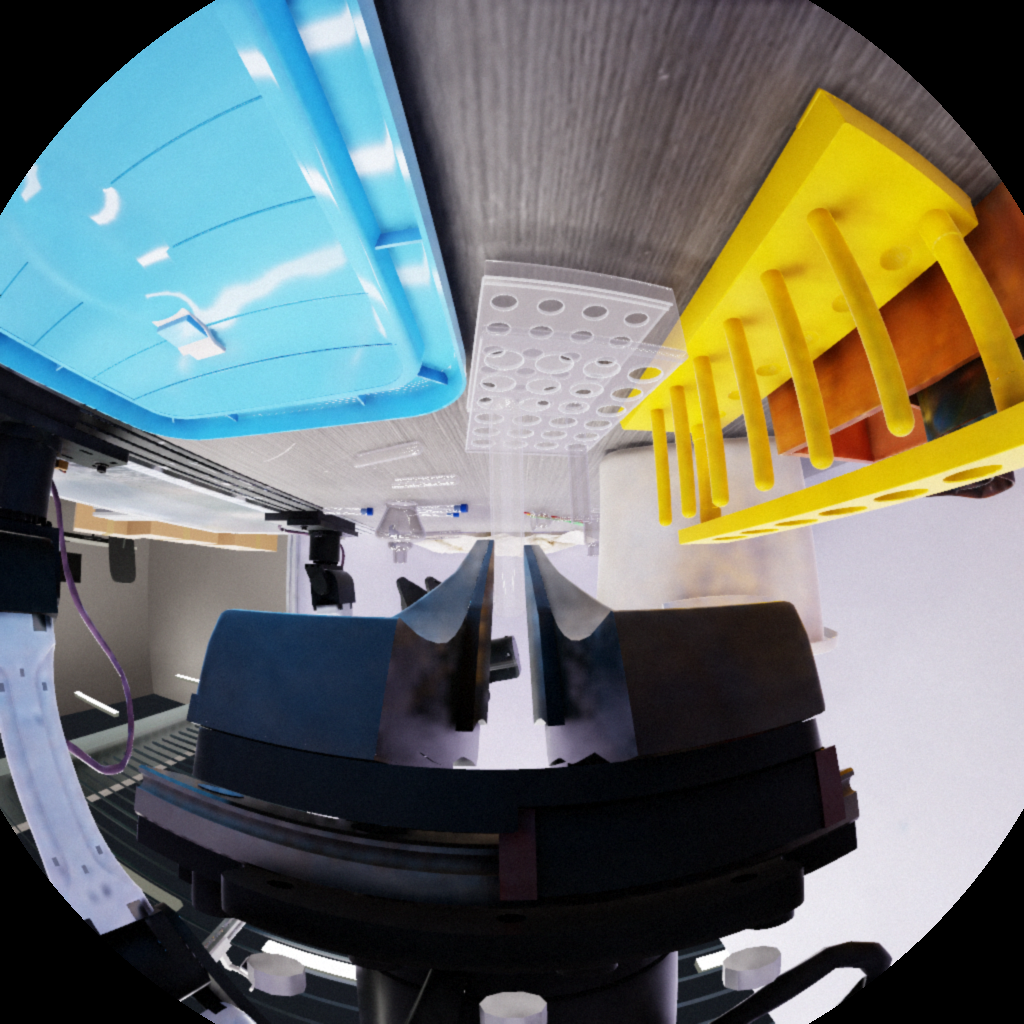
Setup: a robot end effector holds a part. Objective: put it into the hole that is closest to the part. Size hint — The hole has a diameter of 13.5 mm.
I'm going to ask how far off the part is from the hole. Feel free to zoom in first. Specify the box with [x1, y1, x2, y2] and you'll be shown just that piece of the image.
[400, 300, 650, 550]
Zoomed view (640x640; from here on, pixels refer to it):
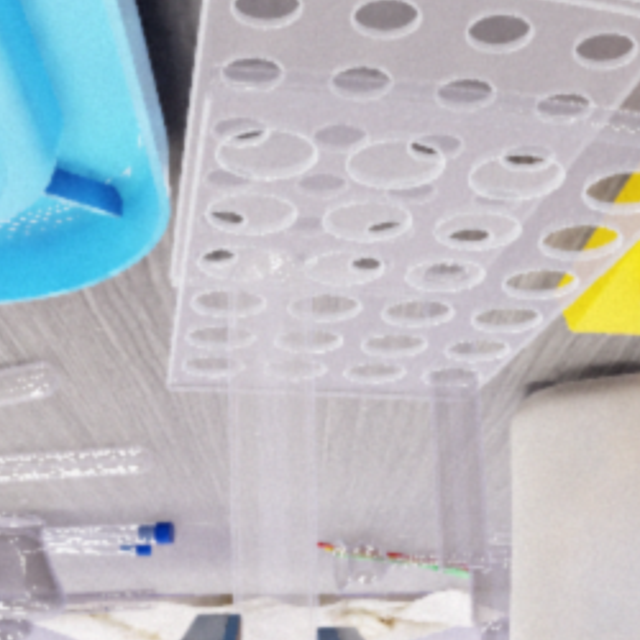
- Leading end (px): (268, 247)
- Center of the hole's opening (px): (267, 156)
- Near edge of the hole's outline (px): (266, 131)
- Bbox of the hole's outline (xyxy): [219, 131, 315, 179]
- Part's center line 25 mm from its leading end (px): (272, 427)
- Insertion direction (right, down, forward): [-0.01, -0.99, 0.16]
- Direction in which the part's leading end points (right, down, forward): [-0.02, -0.99, -0.10]
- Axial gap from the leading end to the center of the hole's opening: 13.7 mm
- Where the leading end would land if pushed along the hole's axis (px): (268, 162)
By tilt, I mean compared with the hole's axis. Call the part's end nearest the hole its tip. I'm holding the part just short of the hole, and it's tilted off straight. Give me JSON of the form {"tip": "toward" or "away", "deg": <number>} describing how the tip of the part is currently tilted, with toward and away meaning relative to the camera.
{"tip": "toward", "deg": 15}
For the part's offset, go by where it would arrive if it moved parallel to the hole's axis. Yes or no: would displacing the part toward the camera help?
Yes
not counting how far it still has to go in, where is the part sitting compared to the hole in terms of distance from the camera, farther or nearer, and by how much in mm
farther, 1.7 mm
